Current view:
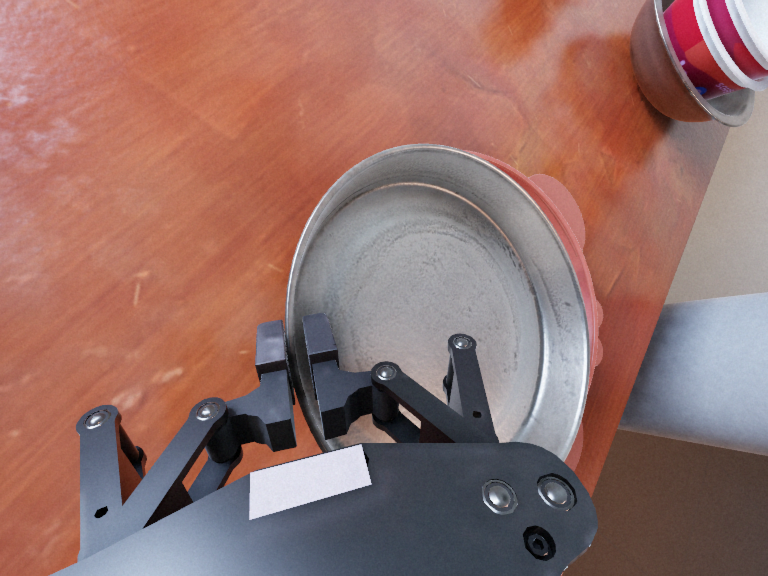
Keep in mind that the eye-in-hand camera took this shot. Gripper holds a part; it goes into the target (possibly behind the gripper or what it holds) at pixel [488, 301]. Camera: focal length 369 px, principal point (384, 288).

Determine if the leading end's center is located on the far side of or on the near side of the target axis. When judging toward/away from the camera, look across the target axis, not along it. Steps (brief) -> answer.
Leading end at (439, 325), target at (488, 301)
Gap along the axis ≈ 6.6 mm
Pushed straight in, it lands at (431, 326)
Its miss has a component of 60.5 px to the near side
Scale that way ≈ 1.76 px/mm
Offset = 60.5 / 1.76 = 34.4 mm
Answer: near side
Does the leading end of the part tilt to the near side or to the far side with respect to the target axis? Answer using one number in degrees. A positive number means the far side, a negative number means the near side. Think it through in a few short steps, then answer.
Leading end at (439, 325)
20 mm back along its center line: (472, 320)
If it were straight, that would be at (469, 322)
The difference has a component of 2.7 px to the far side
At about 2.13 px/mm, that's 2.7 / 2.13 = 1.3 mm
Its rear end leans asin(1.3 / 20) = 4° that way, so its leading end points to the near side
Answer: -4
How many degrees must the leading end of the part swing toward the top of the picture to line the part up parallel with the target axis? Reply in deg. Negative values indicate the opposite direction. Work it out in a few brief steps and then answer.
Leading end at (439, 325)
20 mm back along its center line: (472, 320)
If it were straight, that would be at (469, 322)
The difference has a component of 0.8 px toward the top of the picture
At about 2.7 px/mm, that's 0.8 / 2.7 = 0.3 mm
Its rear end leans asin(0.3 / 20) = 1° that way, so its leading end points toward the bottom of the picture
Answer: +1
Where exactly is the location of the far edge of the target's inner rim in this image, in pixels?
(588, 287)
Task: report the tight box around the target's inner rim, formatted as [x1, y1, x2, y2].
[341, 155, 592, 468]
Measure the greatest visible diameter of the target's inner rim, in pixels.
317
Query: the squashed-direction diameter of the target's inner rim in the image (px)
247
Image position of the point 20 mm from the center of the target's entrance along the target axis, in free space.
(519, 295)
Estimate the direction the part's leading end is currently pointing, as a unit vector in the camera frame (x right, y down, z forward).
[-0.48, 0.18, 0.86]
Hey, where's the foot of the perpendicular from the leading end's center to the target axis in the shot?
(497, 299)
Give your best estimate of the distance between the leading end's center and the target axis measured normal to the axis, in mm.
35.2
